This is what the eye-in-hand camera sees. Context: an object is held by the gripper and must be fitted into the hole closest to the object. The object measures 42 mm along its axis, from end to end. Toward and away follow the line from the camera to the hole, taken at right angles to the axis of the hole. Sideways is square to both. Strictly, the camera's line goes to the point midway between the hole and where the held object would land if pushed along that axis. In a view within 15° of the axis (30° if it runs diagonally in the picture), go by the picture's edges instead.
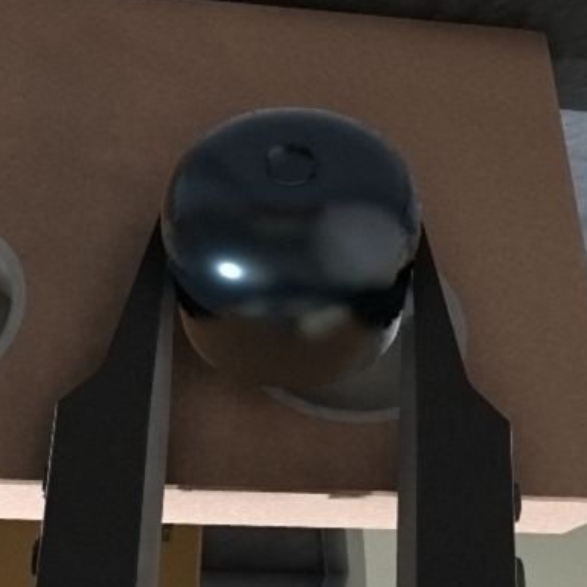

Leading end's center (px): x=291, y=301
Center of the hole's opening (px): x=351, y=324
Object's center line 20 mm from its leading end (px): x=291, y=244
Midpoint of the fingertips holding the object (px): x=294, y=207
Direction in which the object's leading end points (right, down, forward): [0.01, 0.49, 0.87]
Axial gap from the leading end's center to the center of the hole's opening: 7.7 mm
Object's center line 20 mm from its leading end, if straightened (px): x=309, y=246
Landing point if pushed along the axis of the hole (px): x=284, y=318
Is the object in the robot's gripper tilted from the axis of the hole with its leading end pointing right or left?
Right
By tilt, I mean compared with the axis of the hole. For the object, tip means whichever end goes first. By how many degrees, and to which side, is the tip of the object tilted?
8° to the right
